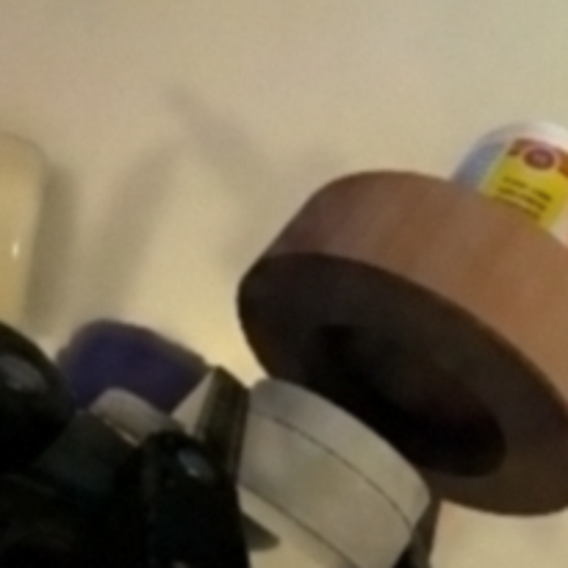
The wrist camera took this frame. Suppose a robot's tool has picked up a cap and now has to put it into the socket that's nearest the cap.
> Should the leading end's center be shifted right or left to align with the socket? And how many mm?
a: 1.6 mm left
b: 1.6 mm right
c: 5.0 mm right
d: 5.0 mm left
c
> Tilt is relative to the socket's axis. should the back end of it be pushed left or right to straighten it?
right
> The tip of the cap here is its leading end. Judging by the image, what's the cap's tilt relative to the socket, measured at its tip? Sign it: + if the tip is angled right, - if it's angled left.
2°
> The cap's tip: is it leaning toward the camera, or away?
toward
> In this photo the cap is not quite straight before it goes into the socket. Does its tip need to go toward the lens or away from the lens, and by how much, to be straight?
Away from the lens, 4°
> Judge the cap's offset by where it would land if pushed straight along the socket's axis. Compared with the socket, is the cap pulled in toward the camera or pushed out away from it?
Pushed out
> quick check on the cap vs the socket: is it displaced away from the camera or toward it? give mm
away from the camera, 2.7 mm
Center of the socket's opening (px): [396, 407]
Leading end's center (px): [339, 446]
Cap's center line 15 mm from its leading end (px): [291, 514]
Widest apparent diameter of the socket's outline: 237 px
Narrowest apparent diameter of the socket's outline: 101 px
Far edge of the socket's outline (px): [372, 441]
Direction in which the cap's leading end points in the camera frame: [0.54, -0.78, 0.31]
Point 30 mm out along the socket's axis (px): [308, 546]
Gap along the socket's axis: 11.5 mm
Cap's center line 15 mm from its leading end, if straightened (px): [293, 515]
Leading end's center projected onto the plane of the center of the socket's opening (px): [370, 398]
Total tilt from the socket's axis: 4 deg
